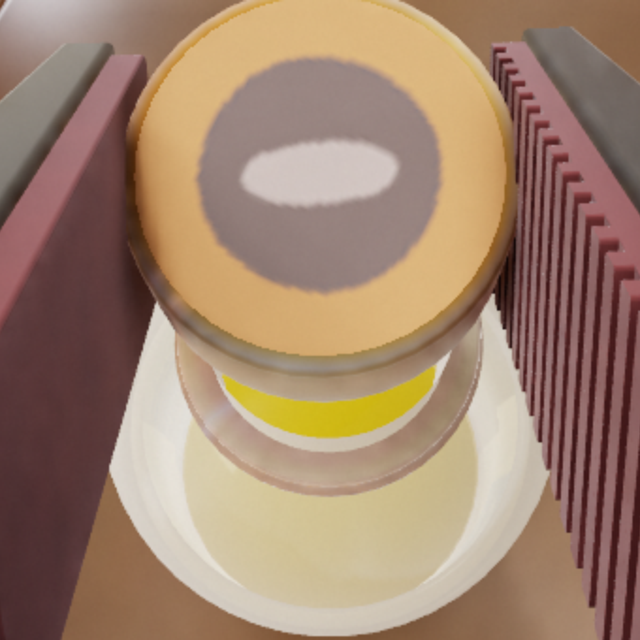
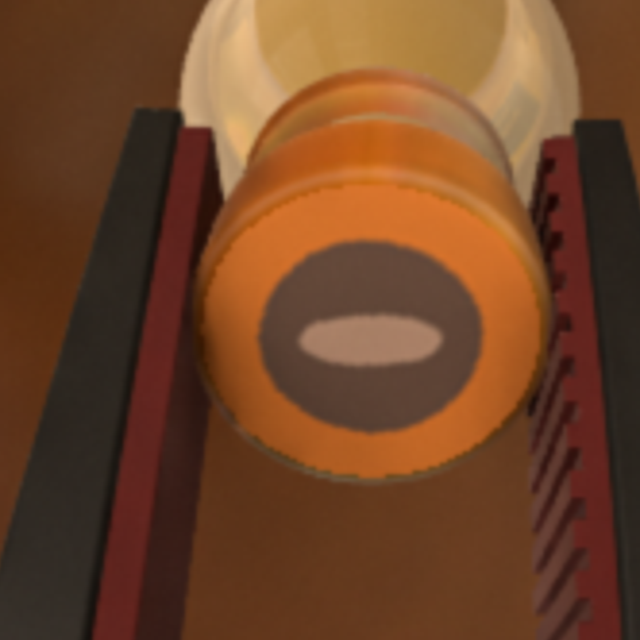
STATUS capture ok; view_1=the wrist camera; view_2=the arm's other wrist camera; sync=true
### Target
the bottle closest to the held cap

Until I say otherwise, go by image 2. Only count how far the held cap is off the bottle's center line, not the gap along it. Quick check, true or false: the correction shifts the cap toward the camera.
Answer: False
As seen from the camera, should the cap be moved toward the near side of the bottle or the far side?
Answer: far
